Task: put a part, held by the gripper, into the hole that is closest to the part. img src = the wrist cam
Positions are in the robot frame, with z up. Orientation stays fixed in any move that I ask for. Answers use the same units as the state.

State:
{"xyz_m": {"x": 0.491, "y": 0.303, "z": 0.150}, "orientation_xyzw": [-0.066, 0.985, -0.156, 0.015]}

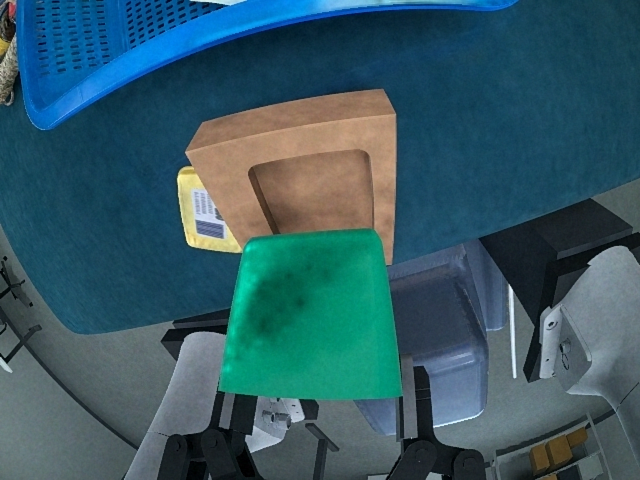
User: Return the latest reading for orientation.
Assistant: [-0.066, 0.985, -0.156, 0.015]
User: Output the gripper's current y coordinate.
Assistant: 0.303 m
